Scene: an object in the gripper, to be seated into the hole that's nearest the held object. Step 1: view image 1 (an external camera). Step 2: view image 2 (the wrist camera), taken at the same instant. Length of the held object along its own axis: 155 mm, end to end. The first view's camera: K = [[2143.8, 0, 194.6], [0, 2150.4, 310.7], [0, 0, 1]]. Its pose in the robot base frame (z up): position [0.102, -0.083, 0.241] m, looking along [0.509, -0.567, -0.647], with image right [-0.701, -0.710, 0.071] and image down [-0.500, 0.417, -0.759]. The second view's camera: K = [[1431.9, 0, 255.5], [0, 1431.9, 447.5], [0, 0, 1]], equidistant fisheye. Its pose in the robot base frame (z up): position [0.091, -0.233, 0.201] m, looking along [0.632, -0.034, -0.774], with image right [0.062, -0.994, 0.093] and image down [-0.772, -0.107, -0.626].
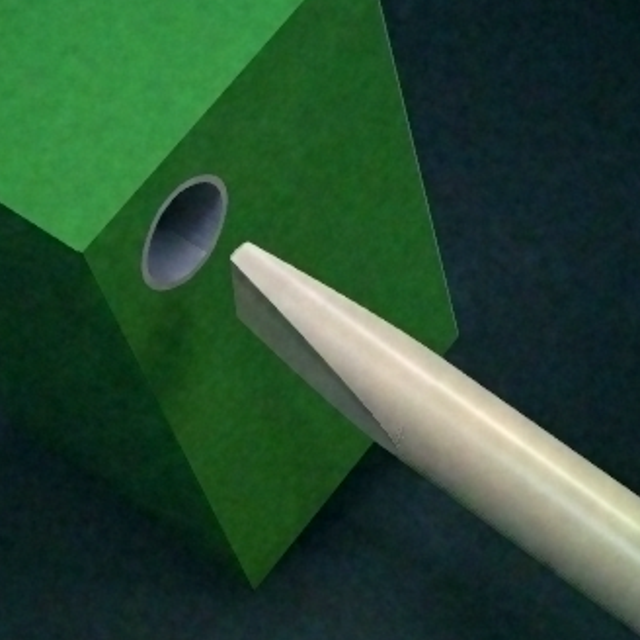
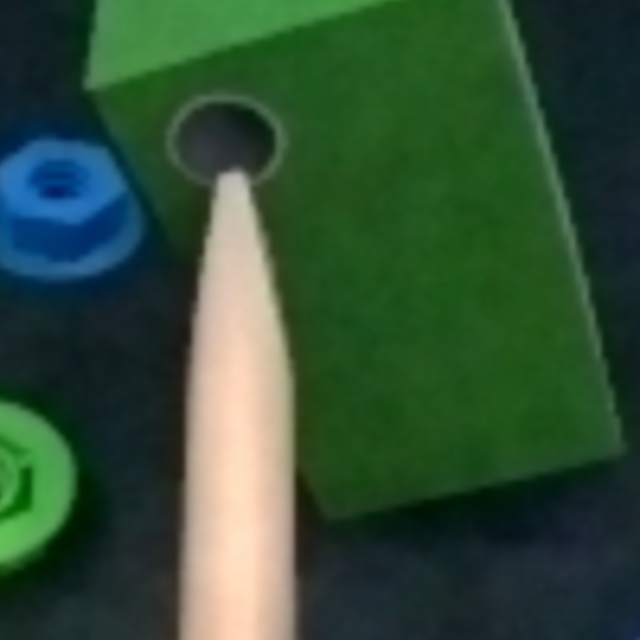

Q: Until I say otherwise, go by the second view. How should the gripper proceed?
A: Tilt the object's tail end 5° toward the viewer, pivoting on its leading end. Shift the object 2.3 mm to the left and 4.6 mm toward the viewer. Then push it straight in.
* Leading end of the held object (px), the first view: x=239, y=277
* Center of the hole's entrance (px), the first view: x=185, y=233
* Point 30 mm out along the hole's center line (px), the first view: x=383, y=353
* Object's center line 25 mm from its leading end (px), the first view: x=400, y=394
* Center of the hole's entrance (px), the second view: x=226, y=143
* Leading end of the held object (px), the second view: x=243, y=203
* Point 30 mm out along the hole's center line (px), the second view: x=224, y=305
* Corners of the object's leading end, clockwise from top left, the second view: x=218, y=171, x=244, y=166, x=267, y=234, x=242, y=238
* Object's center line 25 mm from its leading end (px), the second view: x=241, y=356
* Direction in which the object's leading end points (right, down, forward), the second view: [0.01, -0.83, 0.55]
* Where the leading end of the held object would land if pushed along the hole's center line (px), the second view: x=243, y=170
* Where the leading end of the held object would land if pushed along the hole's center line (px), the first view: x=197, y=252
